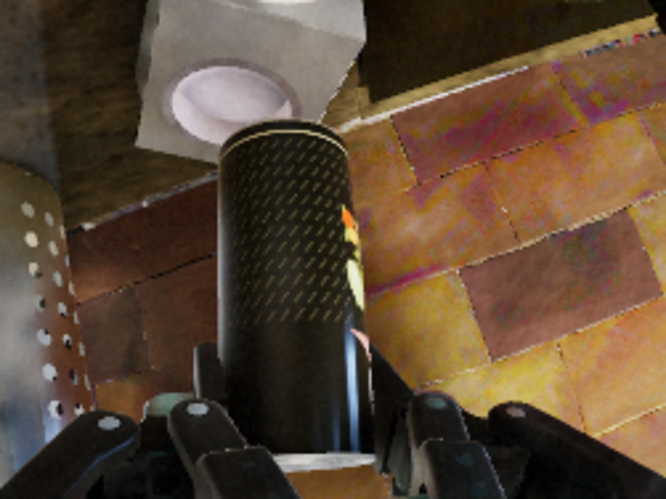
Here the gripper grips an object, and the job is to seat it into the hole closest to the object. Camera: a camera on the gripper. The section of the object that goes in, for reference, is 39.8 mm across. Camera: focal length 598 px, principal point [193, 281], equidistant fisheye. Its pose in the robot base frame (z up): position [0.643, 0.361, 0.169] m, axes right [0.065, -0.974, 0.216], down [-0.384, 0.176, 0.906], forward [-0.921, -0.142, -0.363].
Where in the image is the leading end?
[282, 155]
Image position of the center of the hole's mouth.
[230, 109]
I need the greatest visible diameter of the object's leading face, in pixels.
129 px
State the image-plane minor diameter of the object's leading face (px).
72 px
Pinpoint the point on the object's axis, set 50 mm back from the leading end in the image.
[294, 311]
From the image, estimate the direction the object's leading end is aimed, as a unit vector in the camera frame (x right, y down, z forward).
[0.00, -0.93, 0.37]
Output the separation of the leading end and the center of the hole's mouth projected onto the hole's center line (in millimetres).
23 mm
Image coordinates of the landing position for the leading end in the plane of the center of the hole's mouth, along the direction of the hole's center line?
[285, 100]
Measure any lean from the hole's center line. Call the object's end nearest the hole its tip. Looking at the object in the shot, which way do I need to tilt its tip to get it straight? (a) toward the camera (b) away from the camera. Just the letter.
b
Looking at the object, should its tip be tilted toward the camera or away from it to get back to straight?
away
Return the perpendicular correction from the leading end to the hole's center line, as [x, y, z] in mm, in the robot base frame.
[-8.7, 16.2, -5.5]
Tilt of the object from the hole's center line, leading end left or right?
left
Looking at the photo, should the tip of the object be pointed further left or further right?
It should be pointed further right.
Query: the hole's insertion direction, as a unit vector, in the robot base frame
[-0.04, -0.34, -0.94]
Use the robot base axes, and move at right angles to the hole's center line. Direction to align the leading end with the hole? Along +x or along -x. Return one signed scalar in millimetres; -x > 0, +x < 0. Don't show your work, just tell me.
9
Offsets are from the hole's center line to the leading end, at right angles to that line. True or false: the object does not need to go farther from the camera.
False
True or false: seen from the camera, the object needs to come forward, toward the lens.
False
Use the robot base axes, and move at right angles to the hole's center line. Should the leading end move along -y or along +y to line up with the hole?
+y
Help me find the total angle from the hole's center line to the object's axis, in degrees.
8 degrees
